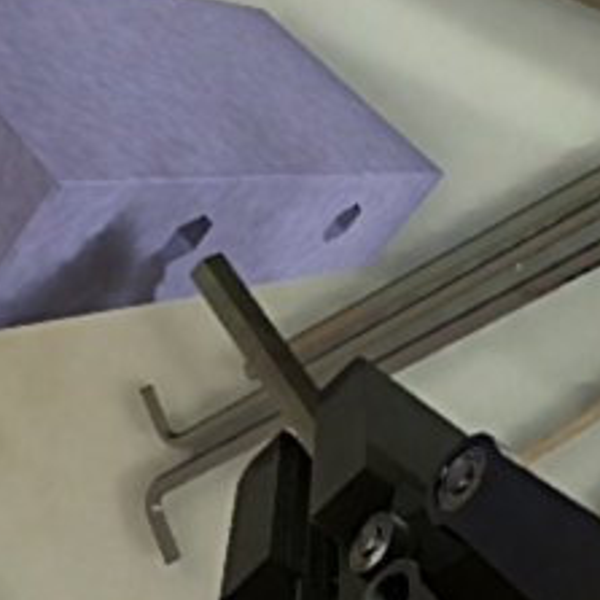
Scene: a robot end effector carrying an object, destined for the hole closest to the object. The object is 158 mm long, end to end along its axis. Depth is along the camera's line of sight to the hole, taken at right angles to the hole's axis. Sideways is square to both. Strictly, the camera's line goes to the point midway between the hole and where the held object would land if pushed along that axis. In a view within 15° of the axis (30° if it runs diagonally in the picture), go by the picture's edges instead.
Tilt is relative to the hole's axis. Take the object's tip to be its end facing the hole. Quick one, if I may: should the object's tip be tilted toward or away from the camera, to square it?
Toward
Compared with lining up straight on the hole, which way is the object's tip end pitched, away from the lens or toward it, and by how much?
Away from the lens, 3.9°
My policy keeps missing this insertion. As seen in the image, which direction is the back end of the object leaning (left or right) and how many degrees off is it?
Left, 6.3 degrees
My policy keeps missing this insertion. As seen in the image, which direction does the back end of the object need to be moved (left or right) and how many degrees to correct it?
Right, 6.3 degrees
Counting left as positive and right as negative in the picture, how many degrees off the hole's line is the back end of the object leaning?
6.3°
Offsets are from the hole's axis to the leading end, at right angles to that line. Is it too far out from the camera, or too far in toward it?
Too far in toward the camera, 6 mm.
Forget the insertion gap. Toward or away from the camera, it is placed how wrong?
Too much toward the camera
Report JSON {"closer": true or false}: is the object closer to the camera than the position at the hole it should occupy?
{"closer": true}
